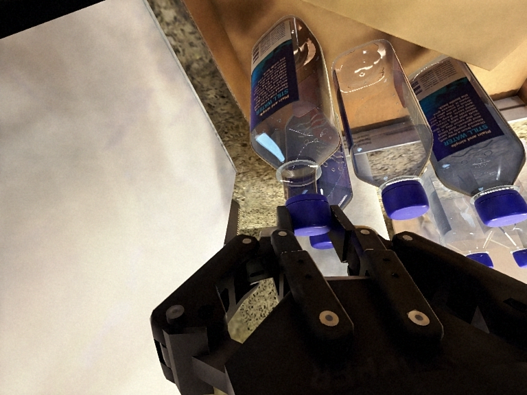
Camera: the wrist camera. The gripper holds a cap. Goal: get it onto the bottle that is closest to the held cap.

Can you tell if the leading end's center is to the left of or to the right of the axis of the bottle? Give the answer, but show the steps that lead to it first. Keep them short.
Leading end at (306, 200), bottle at (300, 196)
Gap along the axis ≈ 4.2 mm
Pushed straight on, it lands at (305, 195)
Its miss has a component of 4.8 px to the right
Scale that way ≈ 1.45 px/mm
Offset = 4.8 / 1.45 = 3.3 mm
Answer: right
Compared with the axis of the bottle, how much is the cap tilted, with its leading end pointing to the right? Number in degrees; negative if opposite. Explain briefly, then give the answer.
Leading end at (306, 200)
20 mm back along its center line: (309, 229)
If it were straight, that would be at (309, 228)
The difference has a component of 0.0 px to the left
At about 1.56 px/mm, that's 0.0 / 1.56 = 0.0 mm
Its rear end leans asin(0.0 / 20) = 0° that way
Answer: 0
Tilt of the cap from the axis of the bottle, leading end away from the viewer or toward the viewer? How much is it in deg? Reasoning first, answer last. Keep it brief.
If it were straight, the cap would be seen about 62° from end-on
It's seen about 70° from end-on
Its rear end leans 70 - 62 = 8° away from the viewer, so its leading end points toward the viewer
Answer: toward, 8°
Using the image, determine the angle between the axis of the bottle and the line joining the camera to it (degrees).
61°
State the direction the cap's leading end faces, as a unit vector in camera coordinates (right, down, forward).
[-0.03, -0.93, 0.36]
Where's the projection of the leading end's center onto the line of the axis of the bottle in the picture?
(301, 201)
